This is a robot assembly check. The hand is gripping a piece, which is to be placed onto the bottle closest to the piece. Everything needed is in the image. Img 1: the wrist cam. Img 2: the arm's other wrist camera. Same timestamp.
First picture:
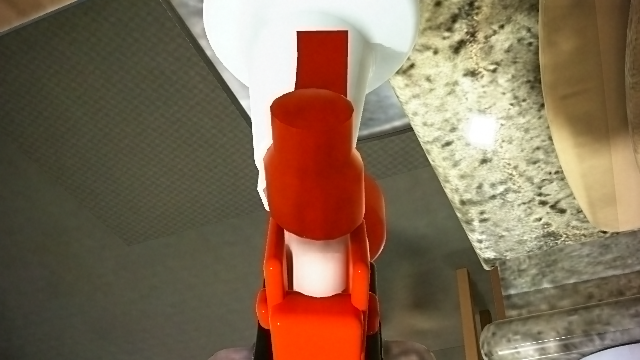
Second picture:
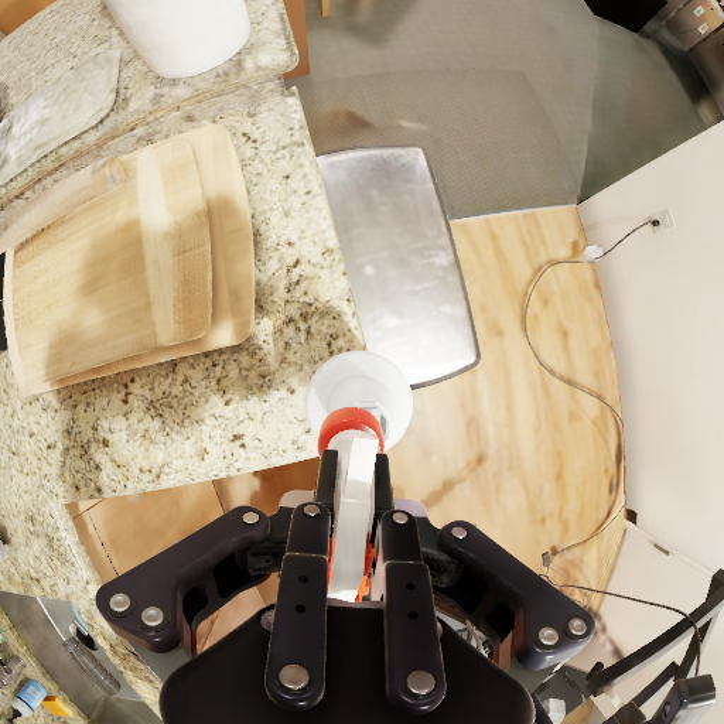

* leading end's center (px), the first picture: (329, 206)
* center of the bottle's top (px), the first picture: (301, 195)
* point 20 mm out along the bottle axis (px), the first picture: (298, 248)
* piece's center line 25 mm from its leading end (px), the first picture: (327, 263)
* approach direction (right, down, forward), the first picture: [0.03, -0.76, 0.65]
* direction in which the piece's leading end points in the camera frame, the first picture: [0.04, -0.59, 0.80]
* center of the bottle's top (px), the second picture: (367, 430)
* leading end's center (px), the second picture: (350, 435)
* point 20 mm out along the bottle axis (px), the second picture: (370, 439)
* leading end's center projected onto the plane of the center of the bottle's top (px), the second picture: (350, 432)
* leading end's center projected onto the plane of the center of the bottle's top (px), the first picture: (330, 189)

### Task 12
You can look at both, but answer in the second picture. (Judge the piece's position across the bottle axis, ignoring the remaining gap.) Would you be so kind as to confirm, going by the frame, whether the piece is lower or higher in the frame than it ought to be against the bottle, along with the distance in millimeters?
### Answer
Lower, 1.5 mm

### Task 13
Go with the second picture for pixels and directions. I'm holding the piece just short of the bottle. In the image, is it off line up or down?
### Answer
down

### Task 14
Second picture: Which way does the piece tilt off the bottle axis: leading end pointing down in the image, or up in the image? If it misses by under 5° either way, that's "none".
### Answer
up

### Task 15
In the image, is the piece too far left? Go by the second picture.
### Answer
Yes

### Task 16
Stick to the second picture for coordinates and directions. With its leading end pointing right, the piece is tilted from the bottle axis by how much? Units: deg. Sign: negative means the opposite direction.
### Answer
2
